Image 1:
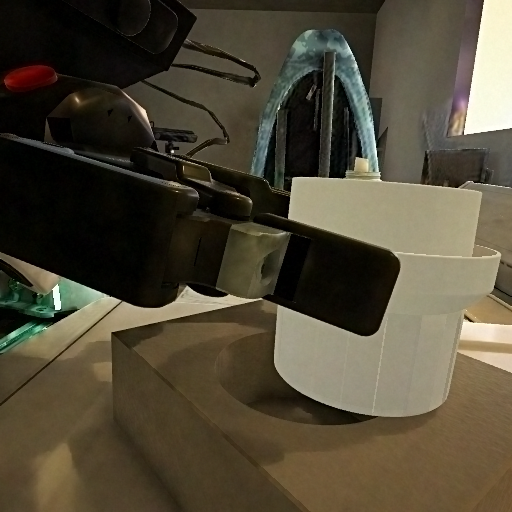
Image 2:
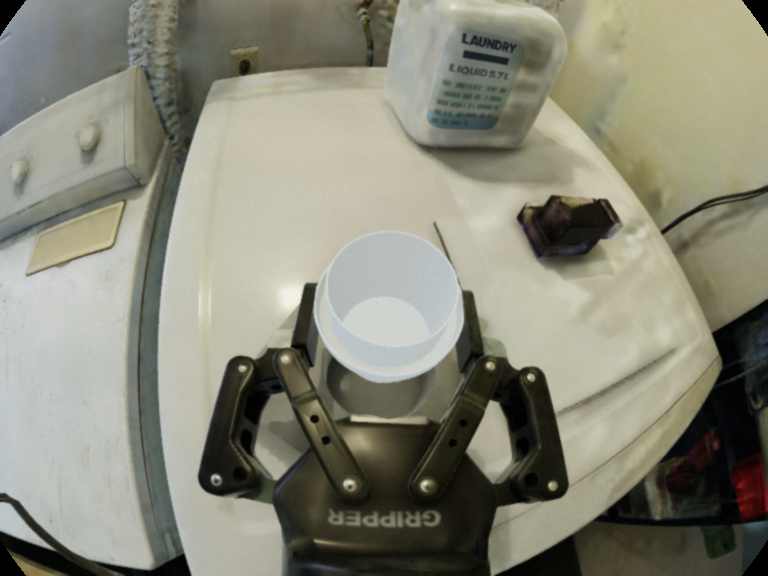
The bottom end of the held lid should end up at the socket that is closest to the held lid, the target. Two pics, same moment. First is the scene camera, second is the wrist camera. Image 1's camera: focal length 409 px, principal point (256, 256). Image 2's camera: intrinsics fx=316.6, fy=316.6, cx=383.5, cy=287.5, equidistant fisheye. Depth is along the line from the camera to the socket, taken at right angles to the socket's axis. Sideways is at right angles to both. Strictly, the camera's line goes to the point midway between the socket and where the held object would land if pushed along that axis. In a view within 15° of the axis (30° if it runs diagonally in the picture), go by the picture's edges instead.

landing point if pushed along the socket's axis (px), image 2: (383, 338)

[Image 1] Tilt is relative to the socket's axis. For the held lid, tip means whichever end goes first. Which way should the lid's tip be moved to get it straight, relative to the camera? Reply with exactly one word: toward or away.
away
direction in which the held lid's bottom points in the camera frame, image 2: [-0.06, 0.50, 0.87]
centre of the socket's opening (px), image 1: (306, 367)
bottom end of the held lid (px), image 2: (384, 337)
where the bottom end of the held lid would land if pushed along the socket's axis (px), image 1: (355, 381)
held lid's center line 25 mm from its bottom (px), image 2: (387, 320)
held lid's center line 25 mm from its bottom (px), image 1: (365, 303)
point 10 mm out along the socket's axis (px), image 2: (382, 362)
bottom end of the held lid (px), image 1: (356, 372)

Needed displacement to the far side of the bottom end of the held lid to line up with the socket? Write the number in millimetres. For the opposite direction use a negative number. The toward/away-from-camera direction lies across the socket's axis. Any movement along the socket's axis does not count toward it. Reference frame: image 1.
4
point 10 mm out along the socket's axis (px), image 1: (308, 342)
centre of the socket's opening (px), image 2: (380, 366)
